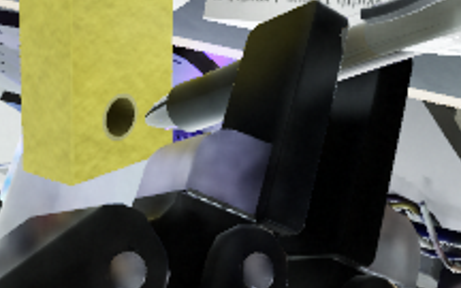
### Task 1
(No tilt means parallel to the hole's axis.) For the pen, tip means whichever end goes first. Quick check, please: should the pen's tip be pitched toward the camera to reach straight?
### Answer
Yes
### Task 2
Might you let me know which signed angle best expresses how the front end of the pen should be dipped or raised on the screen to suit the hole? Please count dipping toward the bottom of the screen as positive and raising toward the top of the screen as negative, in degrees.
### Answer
-14°
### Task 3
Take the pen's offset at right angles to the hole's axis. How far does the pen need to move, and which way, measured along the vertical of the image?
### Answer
1 mm toward the bottom
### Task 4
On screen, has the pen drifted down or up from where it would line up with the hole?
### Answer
Up
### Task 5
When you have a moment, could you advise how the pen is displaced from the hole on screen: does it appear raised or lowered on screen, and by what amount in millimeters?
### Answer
Raised, 1 mm
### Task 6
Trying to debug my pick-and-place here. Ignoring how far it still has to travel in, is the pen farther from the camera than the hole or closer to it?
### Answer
Farther
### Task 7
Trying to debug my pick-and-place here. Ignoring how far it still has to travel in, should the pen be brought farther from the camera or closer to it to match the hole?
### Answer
Closer
